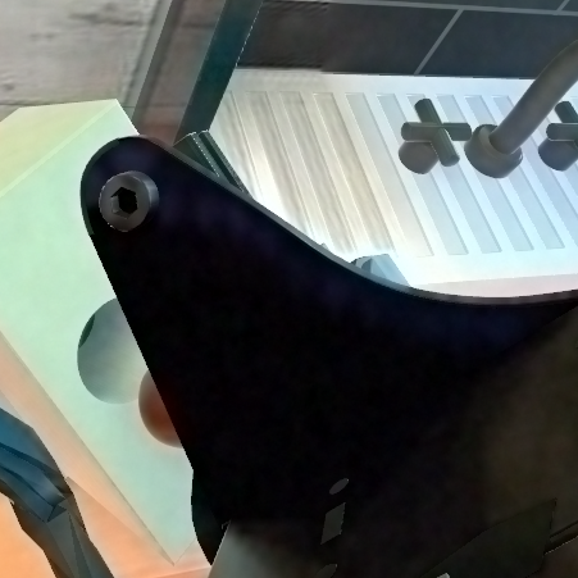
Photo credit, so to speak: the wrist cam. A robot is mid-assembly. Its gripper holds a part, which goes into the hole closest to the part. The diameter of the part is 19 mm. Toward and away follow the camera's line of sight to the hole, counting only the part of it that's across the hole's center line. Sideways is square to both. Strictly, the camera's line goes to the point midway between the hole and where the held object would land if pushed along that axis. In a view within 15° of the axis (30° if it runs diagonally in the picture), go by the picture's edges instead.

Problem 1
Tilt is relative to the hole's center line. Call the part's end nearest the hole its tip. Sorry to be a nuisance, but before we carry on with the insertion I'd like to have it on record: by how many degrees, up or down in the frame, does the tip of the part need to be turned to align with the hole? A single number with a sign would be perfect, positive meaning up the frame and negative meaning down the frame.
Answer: +23°

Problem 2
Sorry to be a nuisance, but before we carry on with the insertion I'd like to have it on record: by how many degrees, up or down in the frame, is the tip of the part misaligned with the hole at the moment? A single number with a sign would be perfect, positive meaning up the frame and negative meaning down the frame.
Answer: -23°

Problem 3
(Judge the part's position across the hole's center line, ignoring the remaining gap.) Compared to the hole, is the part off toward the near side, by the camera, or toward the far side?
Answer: Toward the far side, 6.0 mm.

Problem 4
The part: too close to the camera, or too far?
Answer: Too far

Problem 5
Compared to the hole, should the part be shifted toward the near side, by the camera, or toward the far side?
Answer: Toward the near side, 6.0 mm.

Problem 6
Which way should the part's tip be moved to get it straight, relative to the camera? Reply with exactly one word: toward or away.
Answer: away

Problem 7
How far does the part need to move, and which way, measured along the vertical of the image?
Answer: 6.1 mm toward the top

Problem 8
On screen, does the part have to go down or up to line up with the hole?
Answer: Up

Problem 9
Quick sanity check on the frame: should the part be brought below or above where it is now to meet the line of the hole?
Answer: Above
